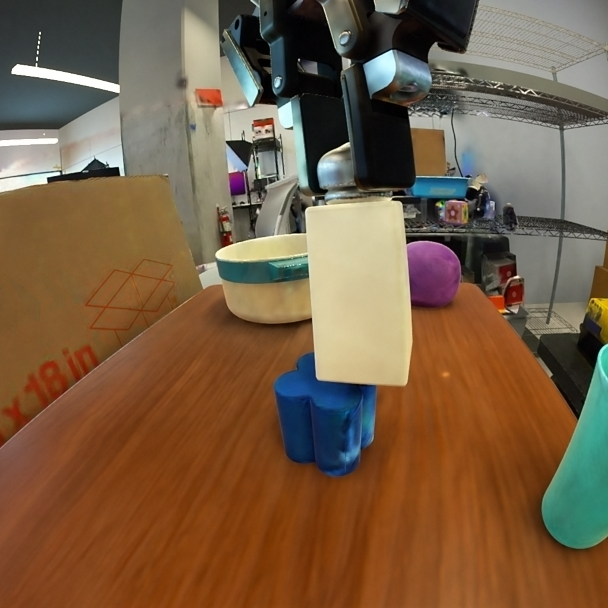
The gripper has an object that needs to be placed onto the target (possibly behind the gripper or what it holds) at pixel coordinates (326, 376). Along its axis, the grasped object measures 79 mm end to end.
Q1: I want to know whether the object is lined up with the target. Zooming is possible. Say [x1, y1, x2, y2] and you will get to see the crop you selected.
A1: [160, 140, 530, 510]
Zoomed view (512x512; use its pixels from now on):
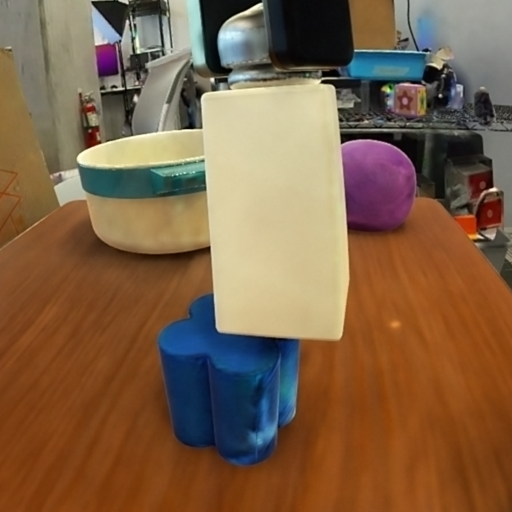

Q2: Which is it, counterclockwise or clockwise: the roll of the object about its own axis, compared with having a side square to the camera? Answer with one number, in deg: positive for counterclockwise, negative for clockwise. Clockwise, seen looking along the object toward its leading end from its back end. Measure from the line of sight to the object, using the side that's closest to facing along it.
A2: -11
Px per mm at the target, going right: 3.4
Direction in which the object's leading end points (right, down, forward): [0.11, 0.95, 0.30]
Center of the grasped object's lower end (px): [289, 305]
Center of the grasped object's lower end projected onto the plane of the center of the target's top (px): [288, 331]
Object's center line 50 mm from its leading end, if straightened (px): [287, 122]

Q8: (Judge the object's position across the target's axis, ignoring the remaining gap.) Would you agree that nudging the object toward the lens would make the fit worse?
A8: Yes

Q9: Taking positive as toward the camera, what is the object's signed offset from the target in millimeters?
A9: +3 mm

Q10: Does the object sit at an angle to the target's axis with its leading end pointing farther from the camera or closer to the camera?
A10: Closer

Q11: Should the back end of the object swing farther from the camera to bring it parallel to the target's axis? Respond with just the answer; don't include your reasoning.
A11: No

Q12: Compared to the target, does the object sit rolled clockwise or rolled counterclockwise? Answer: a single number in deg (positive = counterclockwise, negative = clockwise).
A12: 11

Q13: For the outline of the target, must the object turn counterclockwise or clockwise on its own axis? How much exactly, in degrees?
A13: Clockwise, 11 degrees
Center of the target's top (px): [230, 327]

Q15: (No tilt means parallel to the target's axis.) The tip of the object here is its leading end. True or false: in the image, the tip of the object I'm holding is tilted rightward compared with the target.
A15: True

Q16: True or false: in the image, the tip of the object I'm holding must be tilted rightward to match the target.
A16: False

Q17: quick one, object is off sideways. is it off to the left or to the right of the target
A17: to the right

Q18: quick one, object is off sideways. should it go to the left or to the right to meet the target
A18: to the left
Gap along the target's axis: 9 mm

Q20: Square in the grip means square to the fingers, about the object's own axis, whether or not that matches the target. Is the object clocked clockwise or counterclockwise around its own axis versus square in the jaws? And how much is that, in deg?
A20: Counterclockwise, 34 degrees
